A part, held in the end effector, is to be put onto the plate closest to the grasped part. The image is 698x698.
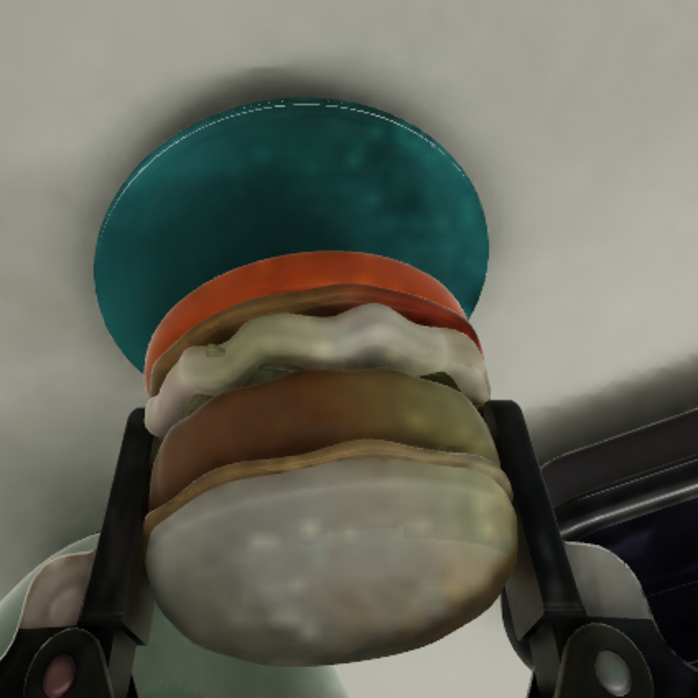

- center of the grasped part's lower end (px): [307, 345]
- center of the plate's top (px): [296, 285]
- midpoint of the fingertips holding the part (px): [320, 388]
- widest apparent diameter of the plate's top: 397 px
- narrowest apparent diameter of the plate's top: 318 px
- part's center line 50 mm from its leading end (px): [338, 589]
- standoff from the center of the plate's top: 11 mm
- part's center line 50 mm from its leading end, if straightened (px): [336, 559]
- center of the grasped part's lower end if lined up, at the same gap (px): [300, 315]
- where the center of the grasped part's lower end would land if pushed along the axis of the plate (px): [303, 314]
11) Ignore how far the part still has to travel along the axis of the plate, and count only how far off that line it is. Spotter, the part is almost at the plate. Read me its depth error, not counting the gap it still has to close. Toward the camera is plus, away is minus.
-10 mm
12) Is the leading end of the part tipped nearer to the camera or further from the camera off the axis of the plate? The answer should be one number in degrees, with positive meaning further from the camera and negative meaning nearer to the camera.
-14
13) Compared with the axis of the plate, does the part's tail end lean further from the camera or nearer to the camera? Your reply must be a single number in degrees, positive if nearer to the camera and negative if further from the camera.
-14
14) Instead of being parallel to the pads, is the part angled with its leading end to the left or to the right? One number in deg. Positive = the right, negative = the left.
-6
